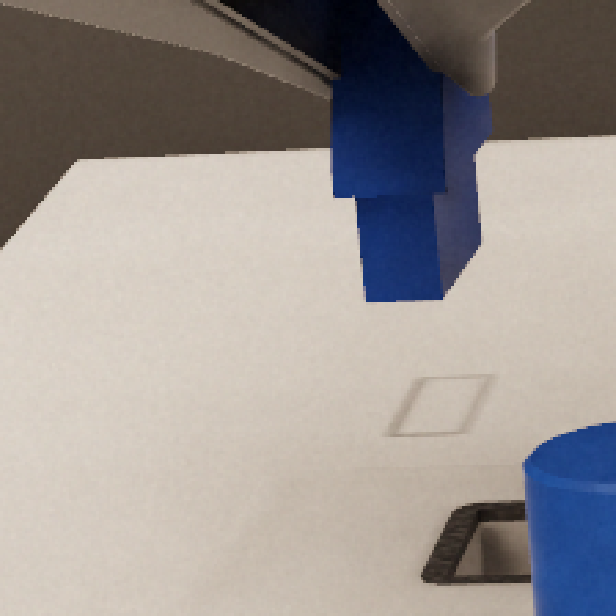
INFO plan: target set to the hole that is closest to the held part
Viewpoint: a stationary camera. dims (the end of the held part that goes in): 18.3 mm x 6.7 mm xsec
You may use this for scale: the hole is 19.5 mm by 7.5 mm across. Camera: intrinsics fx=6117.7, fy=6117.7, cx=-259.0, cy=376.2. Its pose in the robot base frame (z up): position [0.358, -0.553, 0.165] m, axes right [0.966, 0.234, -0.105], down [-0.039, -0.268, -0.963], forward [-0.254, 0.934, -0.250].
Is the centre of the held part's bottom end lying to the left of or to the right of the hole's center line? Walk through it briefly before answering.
Leading end at (424, 272), hole at (505, 541)
Gap along the axis ≈ 21.9 mm
Pushed straight in, it lands at (444, 517)
Its miss has a component of 59.1 px to the left
Scale that way ≈ 11.78 px/mm
Offset = 59.1 / 11.78 = 5.0 mm
Answer: left

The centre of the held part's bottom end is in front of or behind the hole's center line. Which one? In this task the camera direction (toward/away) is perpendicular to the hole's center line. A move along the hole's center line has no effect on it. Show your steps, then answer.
Leading end at (424, 272), hole at (505, 541)
Gap along the axis ≈ 21.9 mm
Pushed straight in, it lands at (444, 517)
Its miss has a component of 27.9 px away from the viewer
Scale that way ≈ 3.33 px/mm
Offset = 27.9 / 3.33 = 8.4 mm
Answer: behind

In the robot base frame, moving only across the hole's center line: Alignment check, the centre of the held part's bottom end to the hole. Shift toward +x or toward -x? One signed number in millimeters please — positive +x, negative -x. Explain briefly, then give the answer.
Move to the right ≈ 5.0 mm, along [0.99, 0.14, 0.00]
Move away from the viewer ≈ -8.4 mm, along [-0.14, 0.99, 0.00]
x: 5.0 × 0.99 + -8.4 × -0.14 = 6.1 mm
Answer: 6.1

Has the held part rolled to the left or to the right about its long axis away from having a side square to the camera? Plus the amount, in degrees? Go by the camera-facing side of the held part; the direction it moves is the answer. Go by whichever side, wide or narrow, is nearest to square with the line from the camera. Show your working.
Across its leading end, its midline runs from (386, 273) to (463, 271)
Square to the camera, that would run from (385, 276) to (463, 268)
So it's rolled about 13° to the left
Answer: 13° left

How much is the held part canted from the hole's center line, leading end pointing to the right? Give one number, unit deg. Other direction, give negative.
1

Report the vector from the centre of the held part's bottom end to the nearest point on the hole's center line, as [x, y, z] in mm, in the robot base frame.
[6.2, -7.6, 0.0]

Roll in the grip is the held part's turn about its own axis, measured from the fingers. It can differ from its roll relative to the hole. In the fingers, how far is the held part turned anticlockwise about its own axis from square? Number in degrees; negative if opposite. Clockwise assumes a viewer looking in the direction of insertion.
-1

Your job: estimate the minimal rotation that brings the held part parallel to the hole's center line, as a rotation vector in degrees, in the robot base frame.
[-1, 1, 0]

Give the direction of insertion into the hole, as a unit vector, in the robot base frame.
[0.00, 0.00, -1.00]

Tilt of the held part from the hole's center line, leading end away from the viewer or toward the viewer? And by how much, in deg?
1° away

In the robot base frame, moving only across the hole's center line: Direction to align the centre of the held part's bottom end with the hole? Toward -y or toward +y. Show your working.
Move to the right ≈ 5.0 mm, along [0.99, 0.14, 0.00]
Move away from the viewer ≈ -8.4 mm, along [-0.14, 0.99, 0.00]
y: 5.0 × 0.14 + -8.4 × 0.99 = -7.6 mm
Answer: -y

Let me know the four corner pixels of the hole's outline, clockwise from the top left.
(477, 509), (563, 506), (534, 574), (445, 576)

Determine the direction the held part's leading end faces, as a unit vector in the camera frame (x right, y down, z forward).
[0.12, 0.96, 0.26]

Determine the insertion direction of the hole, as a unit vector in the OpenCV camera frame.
[0.10, 0.96, 0.25]

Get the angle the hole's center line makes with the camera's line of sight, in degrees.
73
